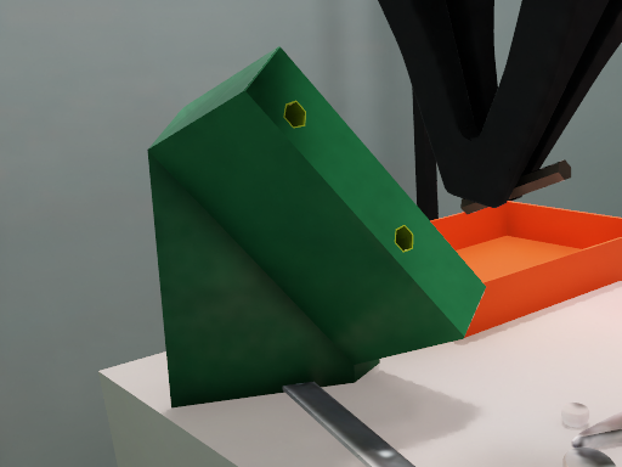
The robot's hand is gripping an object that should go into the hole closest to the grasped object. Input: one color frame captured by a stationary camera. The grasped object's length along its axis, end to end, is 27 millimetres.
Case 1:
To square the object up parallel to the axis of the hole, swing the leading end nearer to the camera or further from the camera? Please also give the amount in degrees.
nearer, 2°
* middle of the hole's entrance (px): x=404, y=238
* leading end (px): x=467, y=205
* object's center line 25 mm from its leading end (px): x=557, y=173
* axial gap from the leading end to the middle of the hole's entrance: 21.0 mm
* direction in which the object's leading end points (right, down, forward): [-0.62, 0.25, 0.74]
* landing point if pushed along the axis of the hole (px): x=400, y=230
